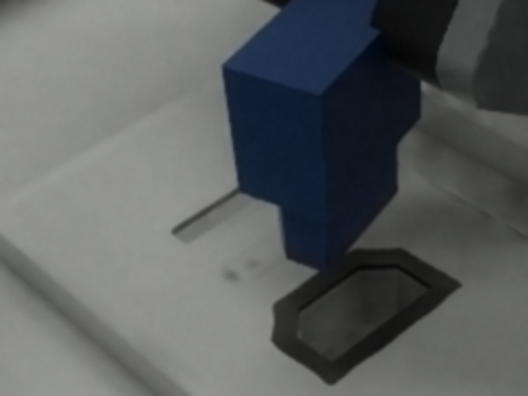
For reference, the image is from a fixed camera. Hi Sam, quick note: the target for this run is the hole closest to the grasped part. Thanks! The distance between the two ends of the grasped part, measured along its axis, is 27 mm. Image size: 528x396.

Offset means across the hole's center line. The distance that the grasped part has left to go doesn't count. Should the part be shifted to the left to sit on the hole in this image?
No
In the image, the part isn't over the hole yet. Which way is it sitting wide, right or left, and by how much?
Left, 2.1 mm
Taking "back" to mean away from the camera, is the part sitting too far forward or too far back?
too far back
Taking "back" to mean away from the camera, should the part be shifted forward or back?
forward
